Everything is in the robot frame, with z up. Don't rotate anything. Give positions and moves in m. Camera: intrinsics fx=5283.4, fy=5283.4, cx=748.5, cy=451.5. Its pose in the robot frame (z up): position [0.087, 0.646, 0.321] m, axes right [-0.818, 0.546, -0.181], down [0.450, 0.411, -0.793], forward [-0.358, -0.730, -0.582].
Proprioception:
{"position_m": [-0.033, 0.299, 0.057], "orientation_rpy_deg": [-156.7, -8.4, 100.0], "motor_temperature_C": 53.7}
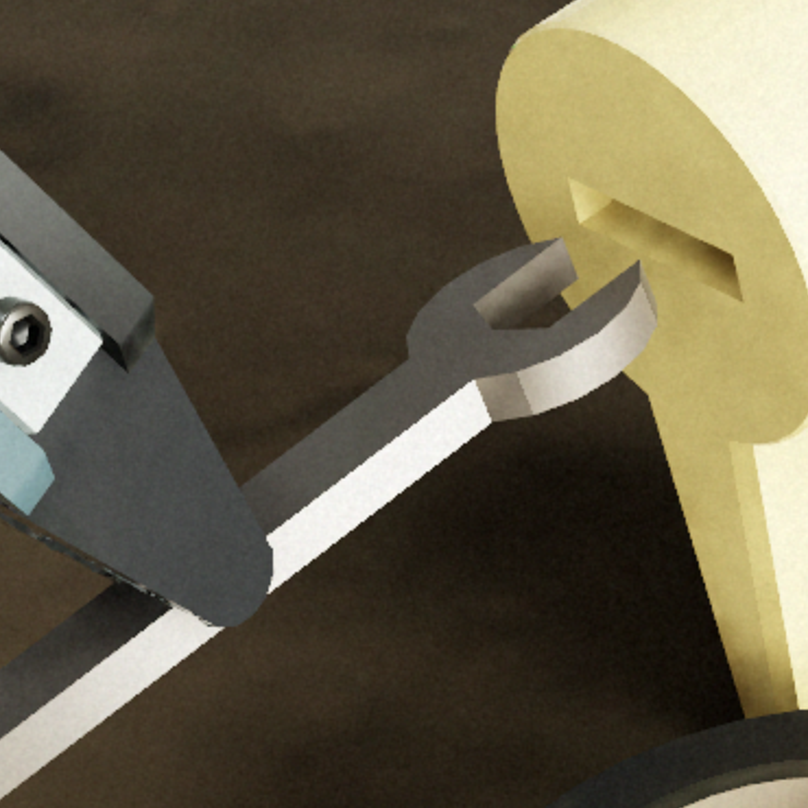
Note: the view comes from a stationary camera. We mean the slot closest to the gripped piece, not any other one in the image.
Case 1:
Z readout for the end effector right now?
0.057
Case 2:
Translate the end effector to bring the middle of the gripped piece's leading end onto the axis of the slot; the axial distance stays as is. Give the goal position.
[-0.033, 0.297, 0.056]
